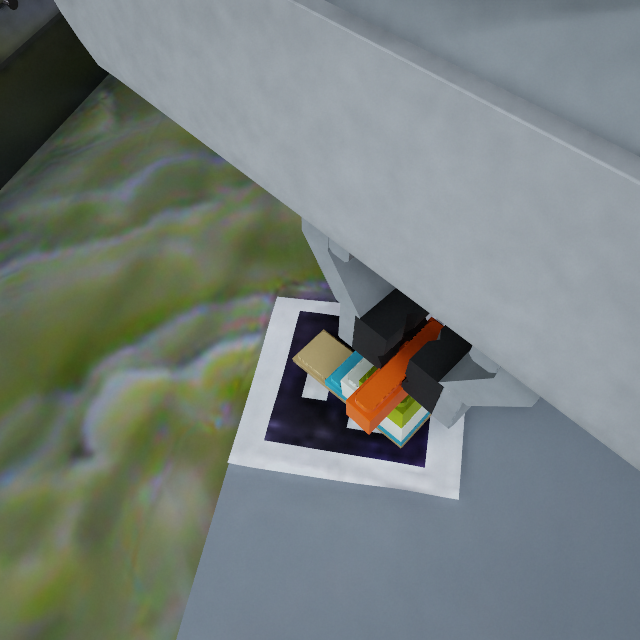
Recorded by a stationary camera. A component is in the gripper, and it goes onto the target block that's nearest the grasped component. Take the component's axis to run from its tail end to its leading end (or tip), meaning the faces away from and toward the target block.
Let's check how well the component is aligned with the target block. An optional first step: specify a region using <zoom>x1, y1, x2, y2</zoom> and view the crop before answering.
<zoom>330, 310, 510, 490</zoom>
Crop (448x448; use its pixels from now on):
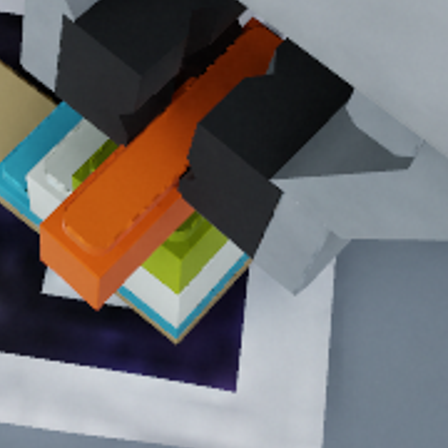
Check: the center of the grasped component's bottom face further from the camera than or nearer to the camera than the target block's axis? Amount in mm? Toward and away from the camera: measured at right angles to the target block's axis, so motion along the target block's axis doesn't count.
Nearer, 6.0 mm
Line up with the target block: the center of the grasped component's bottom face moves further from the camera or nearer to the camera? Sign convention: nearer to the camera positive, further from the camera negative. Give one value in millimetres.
-6.0
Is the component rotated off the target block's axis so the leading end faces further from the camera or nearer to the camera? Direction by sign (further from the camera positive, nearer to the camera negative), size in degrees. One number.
4.2
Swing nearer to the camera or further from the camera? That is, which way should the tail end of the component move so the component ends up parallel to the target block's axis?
Further
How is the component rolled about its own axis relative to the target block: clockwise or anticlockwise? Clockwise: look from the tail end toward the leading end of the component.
Clockwise
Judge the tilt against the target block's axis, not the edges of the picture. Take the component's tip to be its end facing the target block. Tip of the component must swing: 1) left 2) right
2
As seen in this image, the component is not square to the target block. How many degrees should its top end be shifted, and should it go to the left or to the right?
2.8 degrees, to the left
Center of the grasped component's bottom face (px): (172, 179)
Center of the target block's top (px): (170, 161)
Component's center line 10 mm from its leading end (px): (180, 138)
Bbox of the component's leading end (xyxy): [40, 59, 299, 311]
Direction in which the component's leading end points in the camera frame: [0.06, 0.50, 0.86]
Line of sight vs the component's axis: 23.7°
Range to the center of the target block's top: 14.8 cm
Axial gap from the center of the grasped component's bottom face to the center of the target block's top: 7.1 mm
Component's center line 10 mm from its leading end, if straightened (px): (175, 131)
